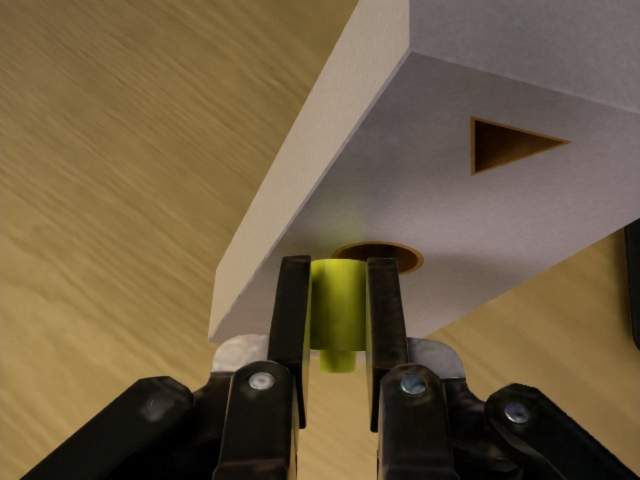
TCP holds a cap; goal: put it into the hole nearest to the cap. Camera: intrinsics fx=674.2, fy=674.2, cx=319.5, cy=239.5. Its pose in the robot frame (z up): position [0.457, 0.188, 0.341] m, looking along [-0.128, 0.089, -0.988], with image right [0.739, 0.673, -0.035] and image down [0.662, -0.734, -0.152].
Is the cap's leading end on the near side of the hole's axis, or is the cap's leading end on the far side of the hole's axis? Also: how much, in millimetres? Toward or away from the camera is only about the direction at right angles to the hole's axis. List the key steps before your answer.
Leading end at (339, 263), hole at (377, 260)
Gap along the axis ≈ 4.3 mm
Pushed straight in, it lands at (340, 247)
Its miss has a component of 11.1 px to the near side
Scale that way ≈ 1.48 px/mm
Offset = 11.1 / 1.48 = 7.5 mm
Final answer: near side, 7.5 mm
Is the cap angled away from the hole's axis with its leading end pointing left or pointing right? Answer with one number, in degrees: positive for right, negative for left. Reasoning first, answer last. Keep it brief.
Leading end at (339, 263)
20 mm back along its center line: (338, 341)
If it were straight, that would be at (336, 338)
The difference has a component of 1.7 px right
At about 4.0 px/mm, that's 1.7 / 4.0 = 0.4 mm
Its tail end leans asin(0.4 / 20) = 1° that way, so its leading end points left
Final answer: -1
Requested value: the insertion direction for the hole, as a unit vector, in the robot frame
[-0.61, 0.74, -0.27]
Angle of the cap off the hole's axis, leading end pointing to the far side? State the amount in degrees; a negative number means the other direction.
-14
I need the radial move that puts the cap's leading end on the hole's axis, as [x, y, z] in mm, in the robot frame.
[9.0, 4.9, -7.0]
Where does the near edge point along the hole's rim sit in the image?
(378, 243)
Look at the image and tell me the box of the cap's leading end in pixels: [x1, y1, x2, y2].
[311, 258, 368, 266]
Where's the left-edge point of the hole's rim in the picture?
(336, 258)
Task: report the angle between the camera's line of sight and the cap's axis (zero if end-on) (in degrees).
82 degrees
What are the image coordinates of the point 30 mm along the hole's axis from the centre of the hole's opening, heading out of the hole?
(375, 370)
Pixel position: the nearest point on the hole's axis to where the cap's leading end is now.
(377, 275)
